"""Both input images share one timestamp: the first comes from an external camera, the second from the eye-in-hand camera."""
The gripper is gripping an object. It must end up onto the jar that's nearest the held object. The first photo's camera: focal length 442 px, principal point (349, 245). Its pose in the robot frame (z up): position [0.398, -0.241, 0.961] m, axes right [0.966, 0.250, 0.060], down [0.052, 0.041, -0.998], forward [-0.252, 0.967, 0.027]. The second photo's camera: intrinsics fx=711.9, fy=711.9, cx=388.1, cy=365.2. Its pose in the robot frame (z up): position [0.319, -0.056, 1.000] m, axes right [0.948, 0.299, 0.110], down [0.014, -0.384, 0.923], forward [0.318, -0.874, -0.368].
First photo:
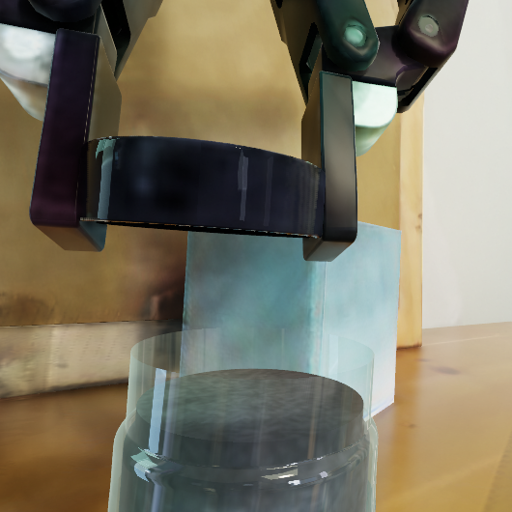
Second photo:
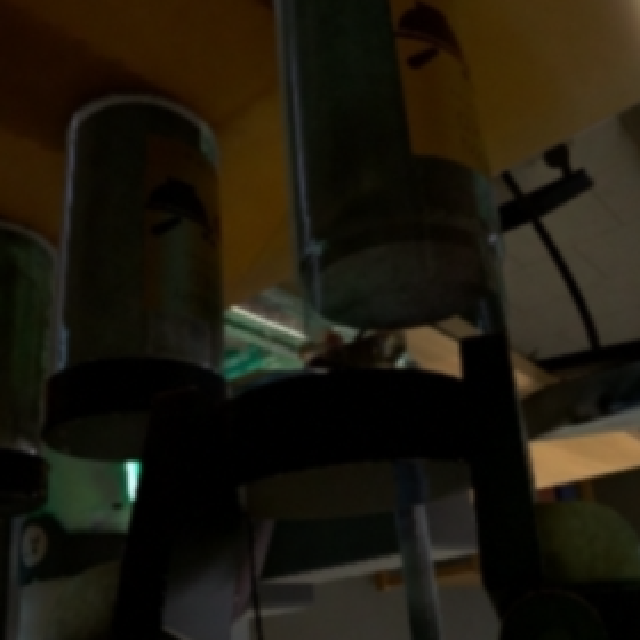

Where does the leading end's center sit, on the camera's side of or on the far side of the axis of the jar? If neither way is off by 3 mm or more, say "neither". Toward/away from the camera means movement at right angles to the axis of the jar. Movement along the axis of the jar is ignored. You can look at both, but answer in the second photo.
camera's side

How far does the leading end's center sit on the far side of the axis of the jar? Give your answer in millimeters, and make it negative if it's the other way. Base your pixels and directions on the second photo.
-12.1

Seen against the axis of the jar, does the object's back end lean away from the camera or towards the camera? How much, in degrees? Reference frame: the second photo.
1.0° away

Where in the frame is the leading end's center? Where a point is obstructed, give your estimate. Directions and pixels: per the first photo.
(208, 230)

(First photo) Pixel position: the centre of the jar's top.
(256, 396)

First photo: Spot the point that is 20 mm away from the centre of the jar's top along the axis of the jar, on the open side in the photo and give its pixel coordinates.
(263, 278)

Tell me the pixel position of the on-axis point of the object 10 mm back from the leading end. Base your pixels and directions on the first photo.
(212, 179)

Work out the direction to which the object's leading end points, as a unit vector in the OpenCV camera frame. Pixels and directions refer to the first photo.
[-0.06, 1.00, -0.01]

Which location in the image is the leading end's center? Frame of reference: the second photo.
(346, 415)

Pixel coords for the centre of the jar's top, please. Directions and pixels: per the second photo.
(402, 291)

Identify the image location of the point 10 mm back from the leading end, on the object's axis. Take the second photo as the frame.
(351, 475)

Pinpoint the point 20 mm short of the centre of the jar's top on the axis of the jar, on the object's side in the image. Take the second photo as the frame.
(415, 386)

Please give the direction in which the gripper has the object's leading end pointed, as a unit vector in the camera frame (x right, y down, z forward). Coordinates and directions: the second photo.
[-0.11, -0.93, 0.35]

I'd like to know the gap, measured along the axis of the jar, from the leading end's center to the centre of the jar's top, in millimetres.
28.0

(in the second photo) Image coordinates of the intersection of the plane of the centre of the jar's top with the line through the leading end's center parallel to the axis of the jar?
(332, 267)

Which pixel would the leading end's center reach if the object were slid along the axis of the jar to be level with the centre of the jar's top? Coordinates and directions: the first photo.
(198, 374)
